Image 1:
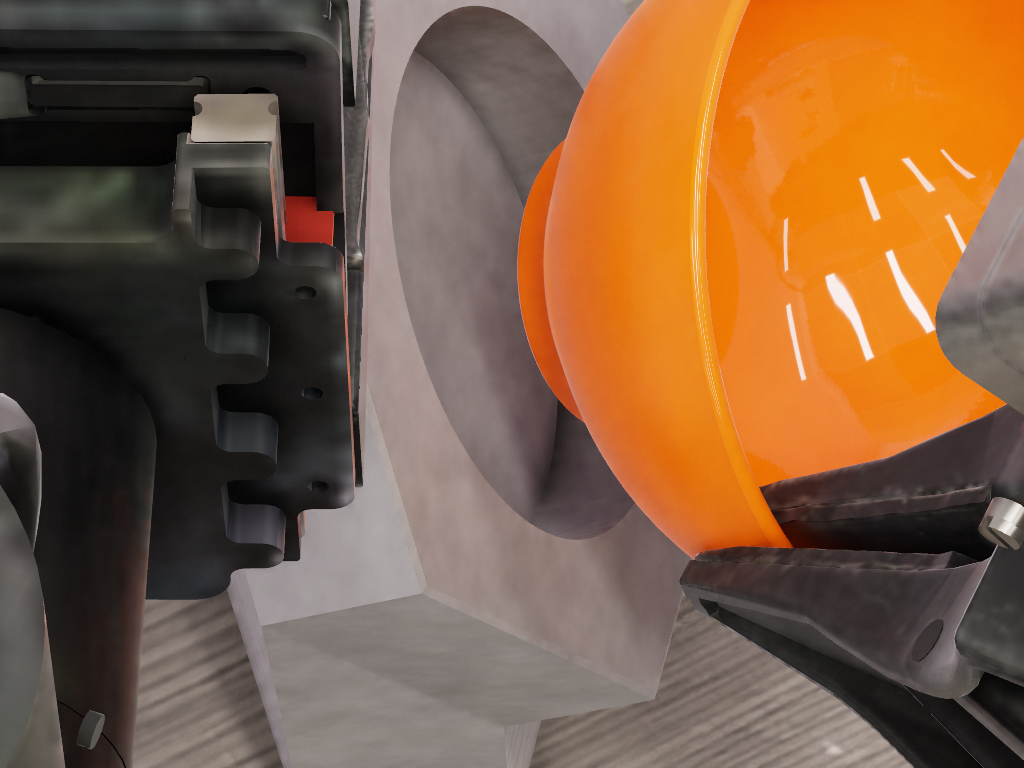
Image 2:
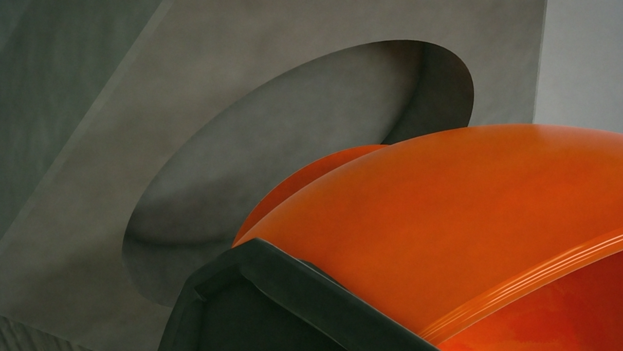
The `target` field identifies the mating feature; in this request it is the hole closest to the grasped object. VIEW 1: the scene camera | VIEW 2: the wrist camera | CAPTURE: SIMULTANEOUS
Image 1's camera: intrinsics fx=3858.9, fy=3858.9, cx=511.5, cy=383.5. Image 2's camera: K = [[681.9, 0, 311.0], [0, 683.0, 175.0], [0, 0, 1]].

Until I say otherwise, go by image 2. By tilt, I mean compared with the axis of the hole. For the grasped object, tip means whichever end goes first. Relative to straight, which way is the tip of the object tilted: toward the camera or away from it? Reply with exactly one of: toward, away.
away
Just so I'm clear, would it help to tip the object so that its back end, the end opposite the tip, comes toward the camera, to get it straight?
No
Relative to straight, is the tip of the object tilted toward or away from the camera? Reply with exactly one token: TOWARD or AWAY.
AWAY
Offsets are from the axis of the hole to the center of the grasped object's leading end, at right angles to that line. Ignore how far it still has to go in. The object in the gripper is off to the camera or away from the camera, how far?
To the camera, 6 mm.
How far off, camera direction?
6 mm too close to the camera.
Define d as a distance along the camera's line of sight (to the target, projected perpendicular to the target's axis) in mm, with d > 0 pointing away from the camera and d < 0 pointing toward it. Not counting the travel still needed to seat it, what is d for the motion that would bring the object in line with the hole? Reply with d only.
6
